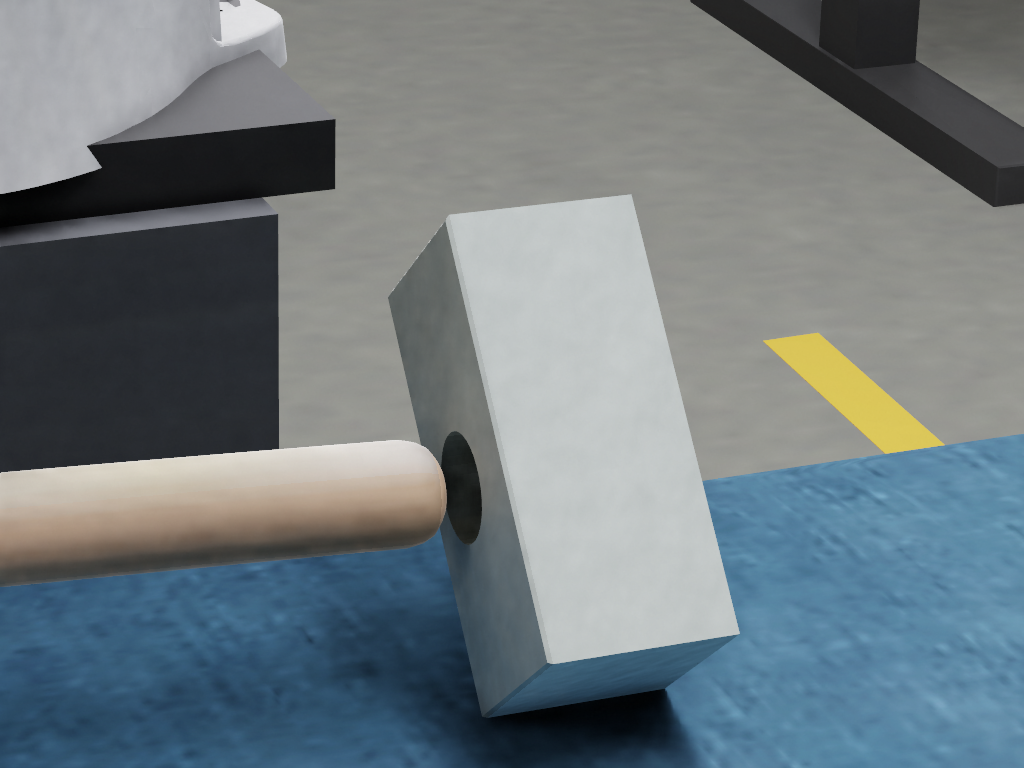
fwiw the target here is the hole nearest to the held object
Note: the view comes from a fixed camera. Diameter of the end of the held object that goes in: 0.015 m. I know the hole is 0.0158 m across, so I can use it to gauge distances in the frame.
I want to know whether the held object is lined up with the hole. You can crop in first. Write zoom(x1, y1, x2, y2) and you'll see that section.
zoom(30, 278, 520, 768)
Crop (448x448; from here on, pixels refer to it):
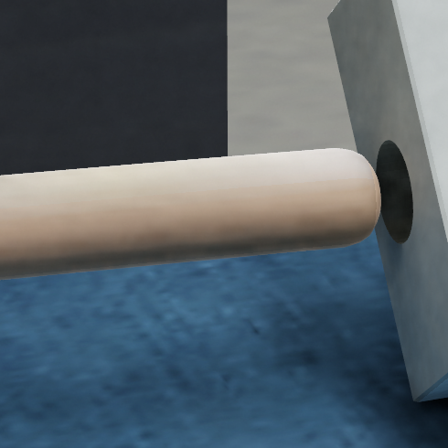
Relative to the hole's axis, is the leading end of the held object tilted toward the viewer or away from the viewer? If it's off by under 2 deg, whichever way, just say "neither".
neither
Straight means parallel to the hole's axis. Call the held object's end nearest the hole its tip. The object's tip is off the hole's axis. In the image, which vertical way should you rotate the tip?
Up
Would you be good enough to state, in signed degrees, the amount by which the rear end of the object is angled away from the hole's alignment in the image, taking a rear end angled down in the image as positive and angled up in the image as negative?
-3°
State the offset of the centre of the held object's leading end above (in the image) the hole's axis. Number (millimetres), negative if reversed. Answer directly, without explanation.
0.0
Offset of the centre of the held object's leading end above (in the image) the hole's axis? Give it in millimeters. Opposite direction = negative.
0.0
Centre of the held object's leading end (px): (371, 194)
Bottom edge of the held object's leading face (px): (375, 236)
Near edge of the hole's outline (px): (411, 189)
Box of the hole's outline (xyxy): [376, 140, 413, 243]
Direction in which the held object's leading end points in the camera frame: [0.93, -0.08, 0.35]
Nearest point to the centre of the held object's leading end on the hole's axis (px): (372, 195)
